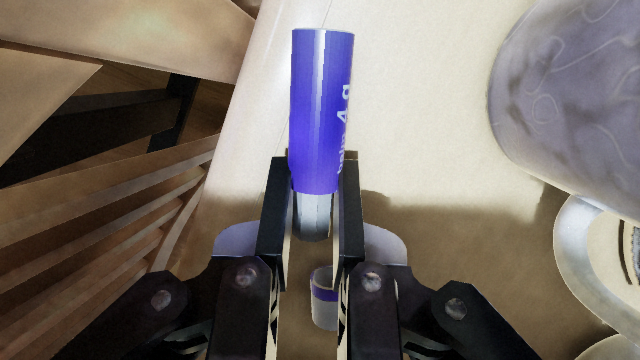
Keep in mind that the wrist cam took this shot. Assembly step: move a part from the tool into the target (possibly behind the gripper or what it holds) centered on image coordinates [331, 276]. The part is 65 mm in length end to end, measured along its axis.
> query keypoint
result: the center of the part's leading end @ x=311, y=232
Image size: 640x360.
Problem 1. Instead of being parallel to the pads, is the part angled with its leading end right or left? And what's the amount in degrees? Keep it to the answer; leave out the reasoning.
Left, 2°
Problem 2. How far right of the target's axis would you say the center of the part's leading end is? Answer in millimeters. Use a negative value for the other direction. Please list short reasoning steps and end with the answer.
Leading end at x=311, y=232, target at x=331, y=276
Gap along the axis ≈ 27.2 mm
Pushed straight in, it lands at x=313, y=297
Its miss has a component of 18.8 px left
Scale that way ≈ 2.52 px/mm
Offset = 18.8 / 2.52 = 7.5 mm
Answer: -7.5
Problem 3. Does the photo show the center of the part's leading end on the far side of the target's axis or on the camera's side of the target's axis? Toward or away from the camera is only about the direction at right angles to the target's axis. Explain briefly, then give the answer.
Leading end at x=311, y=232, target at x=331, y=276
Gap along the axis ≈ 27.2 mm
Pushed straight in, it lands at x=313, y=297
Its miss has a component of 20.8 px towards the camera
Scale that way ≈ 1.54 px/mm
Offset = 20.8 / 1.54 = 13.5 mm
Answer: Camera's side
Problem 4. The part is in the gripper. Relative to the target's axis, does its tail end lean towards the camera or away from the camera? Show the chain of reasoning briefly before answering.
If it were straight, the part would be seen about 63° from end-on
It's seen about 61° from end-on
Its tail end leans 63 - 61 = 2° towards the camera, so its leading end points away from the camera
Answer: Towards
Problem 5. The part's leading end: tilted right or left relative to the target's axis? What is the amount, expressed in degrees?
Left, 5°
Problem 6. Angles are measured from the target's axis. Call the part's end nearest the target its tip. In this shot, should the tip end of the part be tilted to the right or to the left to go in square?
It should be tilted to the right.
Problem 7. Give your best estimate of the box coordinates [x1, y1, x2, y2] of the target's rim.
[313, 266, 349, 287]
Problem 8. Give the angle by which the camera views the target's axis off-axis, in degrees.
56°
